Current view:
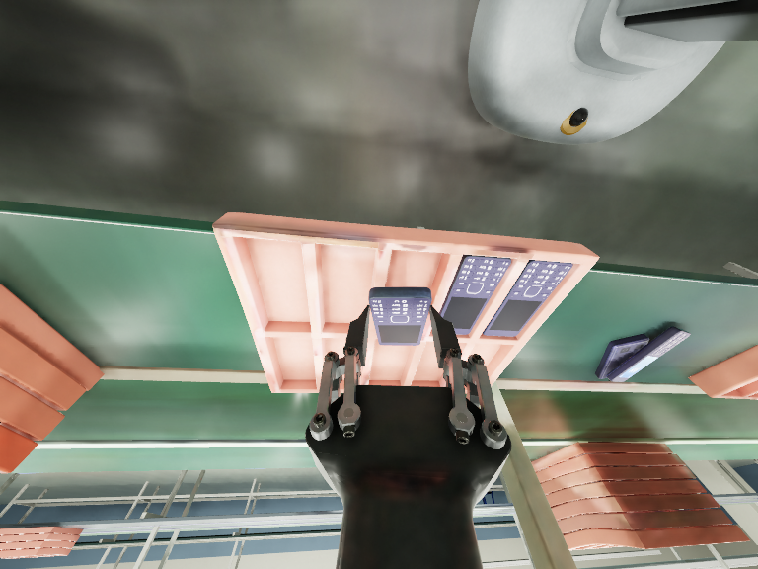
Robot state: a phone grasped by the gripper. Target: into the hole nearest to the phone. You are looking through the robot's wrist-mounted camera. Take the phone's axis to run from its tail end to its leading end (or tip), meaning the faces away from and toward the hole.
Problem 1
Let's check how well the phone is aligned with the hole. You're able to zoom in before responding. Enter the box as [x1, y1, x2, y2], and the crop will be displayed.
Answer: [250, 190, 480, 420]
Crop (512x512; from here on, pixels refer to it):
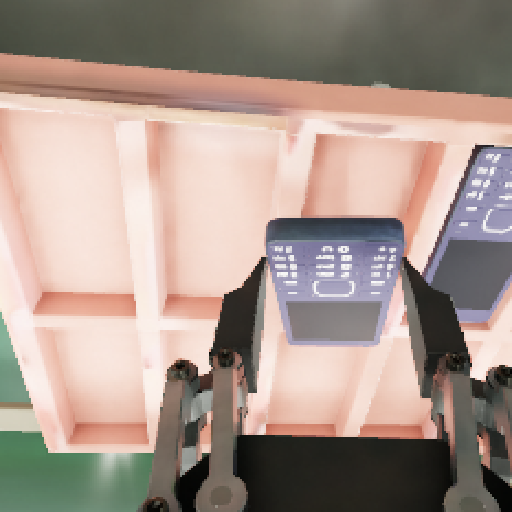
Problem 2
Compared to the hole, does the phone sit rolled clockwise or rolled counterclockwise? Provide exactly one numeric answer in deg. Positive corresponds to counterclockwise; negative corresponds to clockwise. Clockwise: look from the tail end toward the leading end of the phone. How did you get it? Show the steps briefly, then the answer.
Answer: Across its leading end, its midline runs from (282, 281) to (384, 281)
Matched to the hole, that would run from (283, 277) to (382, 285)
So it's rolled about 11° counterclockwise
So: 11
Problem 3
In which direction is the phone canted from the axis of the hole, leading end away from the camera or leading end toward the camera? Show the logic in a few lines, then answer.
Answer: If it were straight, the phone would be seen about 48° from end-on
It's seen about 66° from end-on
Its tail end leans 66 - 48 = 18° away from the camera, so its leading end points toward the camera
So: toward
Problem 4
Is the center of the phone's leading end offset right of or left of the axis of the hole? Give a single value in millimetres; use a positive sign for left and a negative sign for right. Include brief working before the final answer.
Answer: Leading end at (333, 281), hole at (352, 246)
Gap along the axis ≈ 25.0 mm
Pushed straight in, it lands at (328, 247)
Its miss has a component of 24.6 px left
Scale that way ≈ 1.84 px/mm
Offset = 24.6 / 1.84 = 13.4 mm
So: 13.4
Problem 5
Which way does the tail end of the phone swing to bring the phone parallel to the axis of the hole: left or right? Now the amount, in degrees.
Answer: 8° right
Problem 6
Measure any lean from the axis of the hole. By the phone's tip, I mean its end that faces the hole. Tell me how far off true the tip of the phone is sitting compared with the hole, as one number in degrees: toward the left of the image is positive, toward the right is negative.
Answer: -8°
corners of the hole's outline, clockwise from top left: (314, 130), (451, 141), (379, 327), (280, 323)
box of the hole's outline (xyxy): [280, 130, 451, 327]
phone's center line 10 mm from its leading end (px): (333, 300)
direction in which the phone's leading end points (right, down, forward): [0.03, -0.85, 0.53]
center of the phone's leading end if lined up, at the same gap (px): (359, 280)
